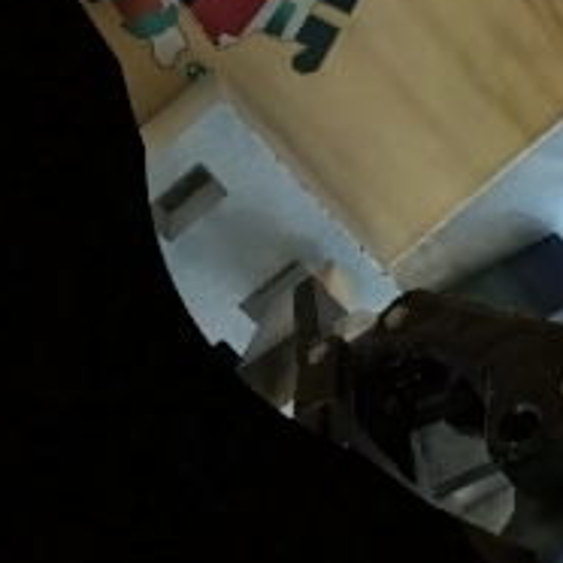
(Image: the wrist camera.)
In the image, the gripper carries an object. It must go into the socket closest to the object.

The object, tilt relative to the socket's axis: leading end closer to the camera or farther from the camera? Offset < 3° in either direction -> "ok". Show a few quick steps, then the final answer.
Leading end at (314, 295)
50 mm back along its center line: (298, 339)
If it were straight, that would be at (347, 389)
The difference has a component of 52.3 px closer to the camera
At about 2.85 px/mm, that's 52.3 / 2.85 = 18.4 mm
Its back end leans asin(18.4 / 50) = 22° that way, so its leading end points farther from the camera
Answer: farther
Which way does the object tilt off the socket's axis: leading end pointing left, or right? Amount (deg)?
right, 11°
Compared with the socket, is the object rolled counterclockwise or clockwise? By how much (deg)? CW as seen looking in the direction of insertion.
clockwise, 3°
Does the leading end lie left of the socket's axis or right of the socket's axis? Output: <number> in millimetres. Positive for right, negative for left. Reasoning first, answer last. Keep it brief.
Leading end at (314, 295), socket at (279, 295)
Gap along the axis ≈ 4.2 mm
Pushed straight in, it lands at (311, 288)
Its miss has a component of 32.8 px right
Scale that way ≈ 2.82 px/mm
Offset = 32.8 / 2.82 = 11.6 mm
Answer: 11.6
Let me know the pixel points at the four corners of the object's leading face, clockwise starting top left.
(272, 299), (332, 257), (356, 290), (296, 332)
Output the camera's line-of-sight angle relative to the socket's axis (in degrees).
33°
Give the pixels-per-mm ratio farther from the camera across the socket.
2.4
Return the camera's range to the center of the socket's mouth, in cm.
26.9 cm
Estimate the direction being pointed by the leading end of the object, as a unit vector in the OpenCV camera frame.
[0.14, -0.04, 0.99]
